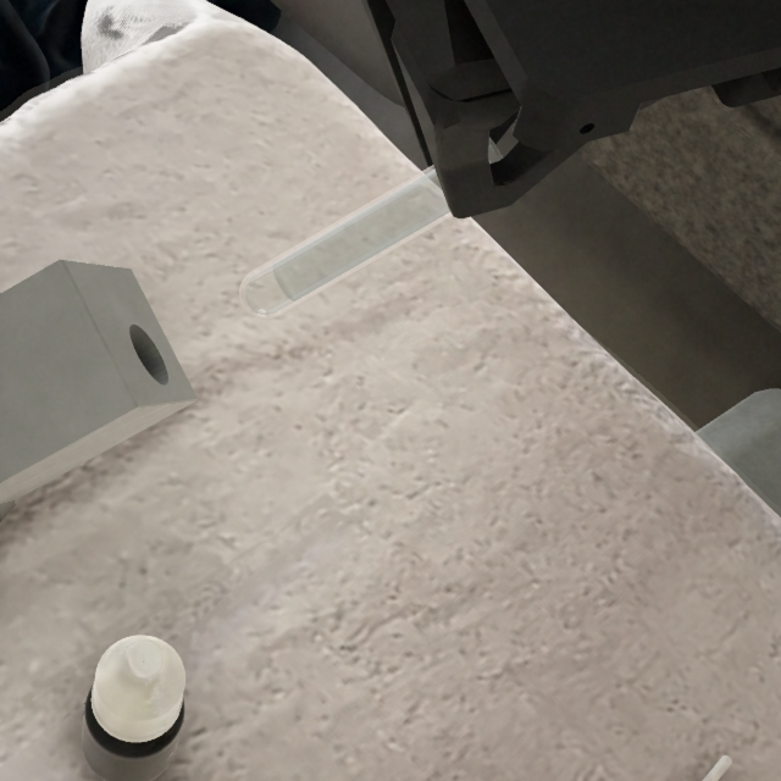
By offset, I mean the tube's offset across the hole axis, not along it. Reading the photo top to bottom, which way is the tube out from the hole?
Toward the bottom

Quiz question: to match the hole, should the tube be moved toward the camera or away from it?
Toward it

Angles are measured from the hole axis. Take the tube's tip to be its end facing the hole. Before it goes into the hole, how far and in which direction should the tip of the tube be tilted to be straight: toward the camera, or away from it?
3° toward the camera

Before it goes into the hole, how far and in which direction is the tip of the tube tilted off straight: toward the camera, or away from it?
3° away from the camera
